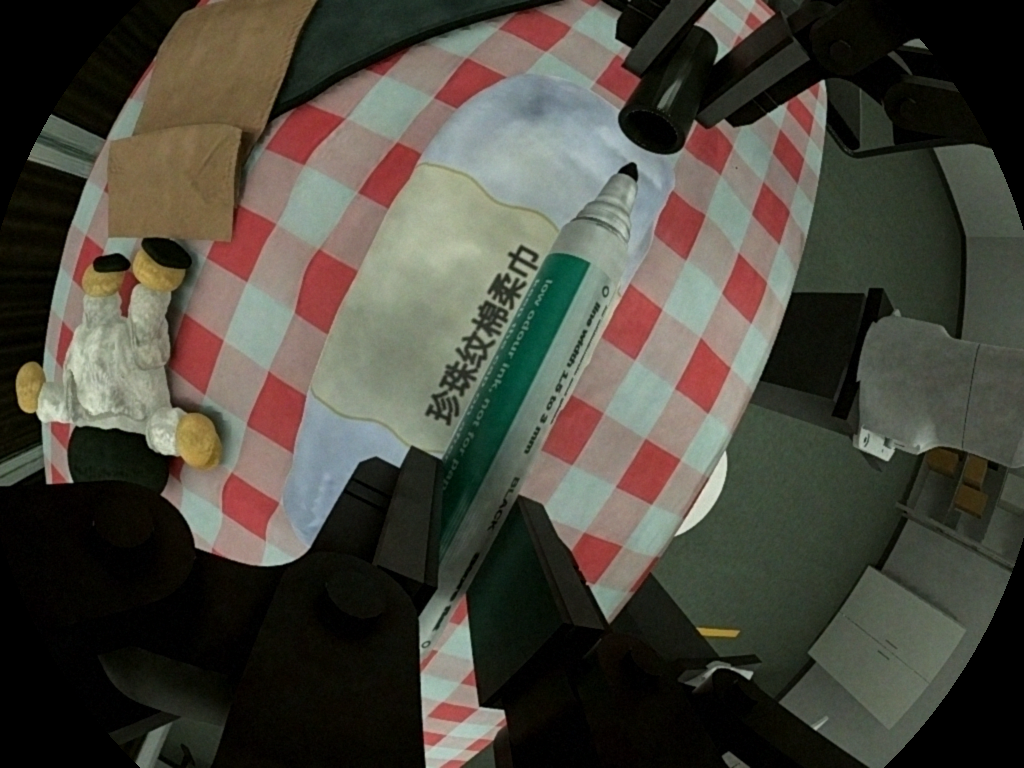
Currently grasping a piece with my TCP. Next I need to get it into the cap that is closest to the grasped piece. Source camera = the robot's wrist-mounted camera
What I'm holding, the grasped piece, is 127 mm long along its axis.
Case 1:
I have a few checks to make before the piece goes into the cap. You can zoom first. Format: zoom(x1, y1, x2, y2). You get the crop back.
zoom(550, 60, 740, 250)
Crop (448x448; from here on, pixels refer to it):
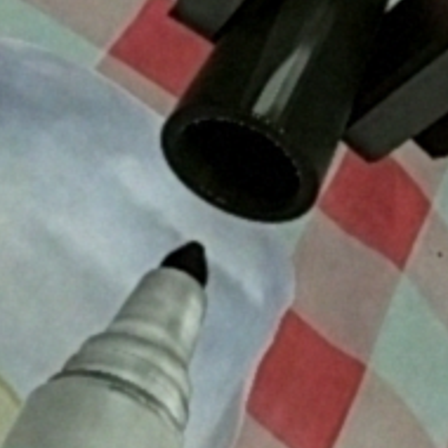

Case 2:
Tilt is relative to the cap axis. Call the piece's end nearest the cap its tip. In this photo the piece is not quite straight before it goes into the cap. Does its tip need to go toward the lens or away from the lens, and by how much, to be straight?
Toward the lens, 9.9°

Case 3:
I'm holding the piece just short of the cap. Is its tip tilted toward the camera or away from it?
Away from the camera.

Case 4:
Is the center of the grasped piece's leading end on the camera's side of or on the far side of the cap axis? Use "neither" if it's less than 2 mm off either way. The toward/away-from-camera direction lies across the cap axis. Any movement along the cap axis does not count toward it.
far side

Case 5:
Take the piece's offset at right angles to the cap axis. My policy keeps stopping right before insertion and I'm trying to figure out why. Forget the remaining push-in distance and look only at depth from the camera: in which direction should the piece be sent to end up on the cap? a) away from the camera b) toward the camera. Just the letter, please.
b
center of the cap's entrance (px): (237, 167)
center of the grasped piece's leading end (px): (196, 246)
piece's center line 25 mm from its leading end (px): (113, 419)
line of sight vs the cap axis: 49.8°
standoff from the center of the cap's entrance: 4.4 mm
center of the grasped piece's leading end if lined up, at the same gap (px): (222, 197)
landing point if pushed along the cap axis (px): (211, 217)
